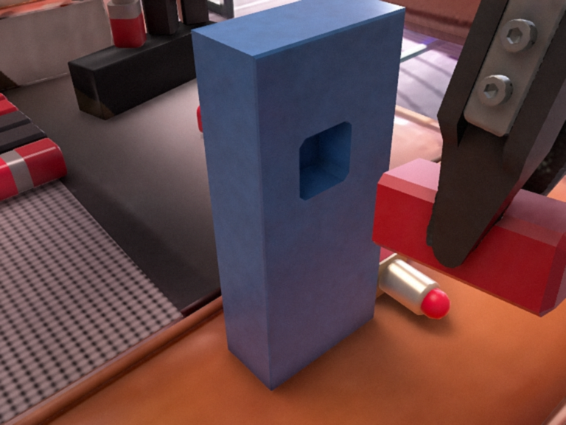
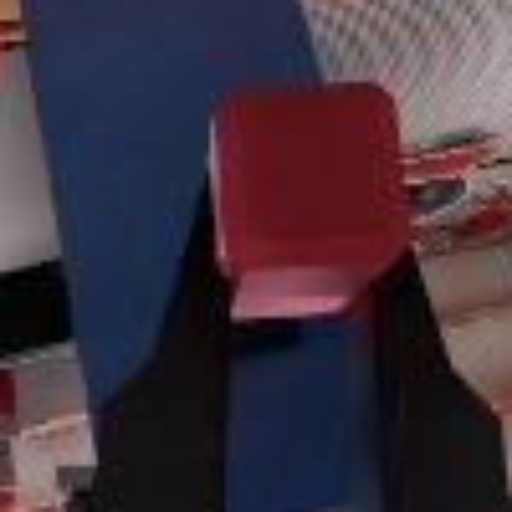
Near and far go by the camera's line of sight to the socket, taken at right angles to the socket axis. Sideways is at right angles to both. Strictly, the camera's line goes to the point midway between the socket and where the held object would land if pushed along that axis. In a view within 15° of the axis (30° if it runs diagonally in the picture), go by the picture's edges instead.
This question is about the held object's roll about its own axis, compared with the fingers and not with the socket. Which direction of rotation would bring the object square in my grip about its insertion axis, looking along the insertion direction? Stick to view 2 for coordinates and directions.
Clockwise
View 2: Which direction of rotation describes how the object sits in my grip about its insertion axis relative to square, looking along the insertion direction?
Counterclockwise
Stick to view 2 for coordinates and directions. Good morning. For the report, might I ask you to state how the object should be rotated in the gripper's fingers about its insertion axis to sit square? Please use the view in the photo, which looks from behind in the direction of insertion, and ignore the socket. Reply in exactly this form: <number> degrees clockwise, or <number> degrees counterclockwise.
6.6 degrees clockwise
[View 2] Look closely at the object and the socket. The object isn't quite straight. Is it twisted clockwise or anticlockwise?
clockwise
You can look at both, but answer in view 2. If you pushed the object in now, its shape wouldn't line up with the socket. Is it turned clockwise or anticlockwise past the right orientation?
It's turned clockwise past it.
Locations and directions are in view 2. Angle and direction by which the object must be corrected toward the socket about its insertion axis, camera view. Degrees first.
8.5° counterclockwise
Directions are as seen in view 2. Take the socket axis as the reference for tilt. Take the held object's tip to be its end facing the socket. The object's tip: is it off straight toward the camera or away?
Away, by 7.2°.
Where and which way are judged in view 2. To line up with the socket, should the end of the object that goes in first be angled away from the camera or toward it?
toward
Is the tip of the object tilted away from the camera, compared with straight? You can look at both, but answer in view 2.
Yes
